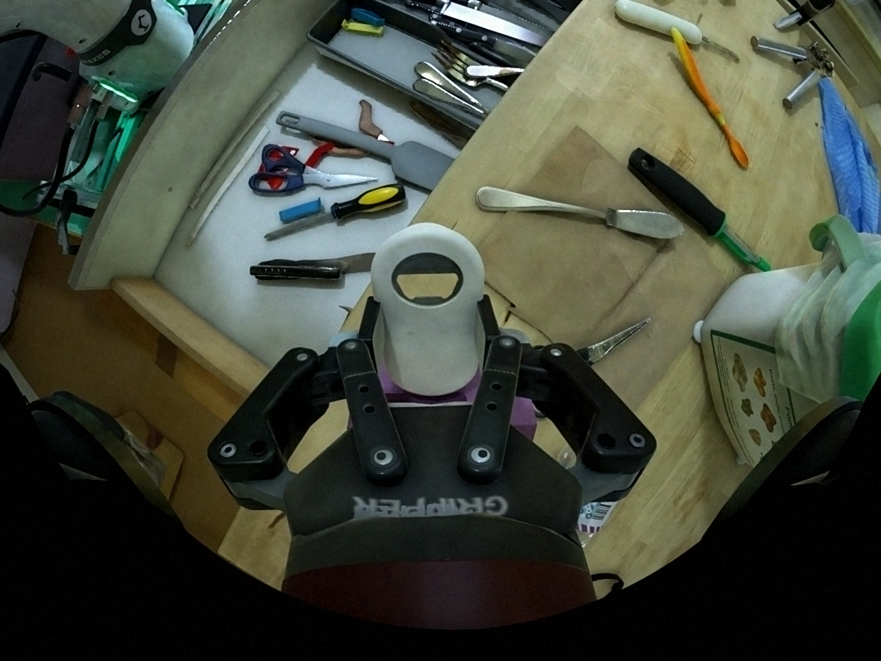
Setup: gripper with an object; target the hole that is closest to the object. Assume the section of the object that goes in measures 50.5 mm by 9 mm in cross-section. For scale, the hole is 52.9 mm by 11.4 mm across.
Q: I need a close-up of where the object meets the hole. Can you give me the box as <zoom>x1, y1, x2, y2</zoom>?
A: <zoom>280, 180, 610, 510</zoom>
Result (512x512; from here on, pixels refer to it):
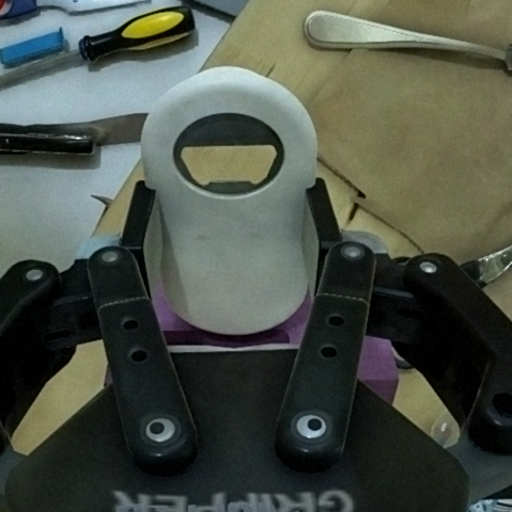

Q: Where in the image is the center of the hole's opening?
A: (218, 341)

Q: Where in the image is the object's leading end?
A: (236, 330)

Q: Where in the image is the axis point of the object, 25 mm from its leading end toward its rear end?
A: (234, 284)

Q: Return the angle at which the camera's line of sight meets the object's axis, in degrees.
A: 39

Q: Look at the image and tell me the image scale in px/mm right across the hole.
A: 2.7

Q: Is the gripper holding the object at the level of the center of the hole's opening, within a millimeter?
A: yes

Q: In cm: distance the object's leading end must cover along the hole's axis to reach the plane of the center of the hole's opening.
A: 0.0 cm

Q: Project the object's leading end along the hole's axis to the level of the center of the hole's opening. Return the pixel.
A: (236, 330)

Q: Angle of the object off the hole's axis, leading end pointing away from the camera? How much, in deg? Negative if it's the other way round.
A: +3

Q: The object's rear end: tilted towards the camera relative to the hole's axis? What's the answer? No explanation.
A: yes

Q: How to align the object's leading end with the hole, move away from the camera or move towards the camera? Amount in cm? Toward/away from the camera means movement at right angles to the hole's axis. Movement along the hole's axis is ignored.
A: 0.5 cm towards

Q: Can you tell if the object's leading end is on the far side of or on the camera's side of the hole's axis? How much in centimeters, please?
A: 0.5 cm to the far side

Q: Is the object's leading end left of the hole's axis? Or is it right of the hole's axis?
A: right

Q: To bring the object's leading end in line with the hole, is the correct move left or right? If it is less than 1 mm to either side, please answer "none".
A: left
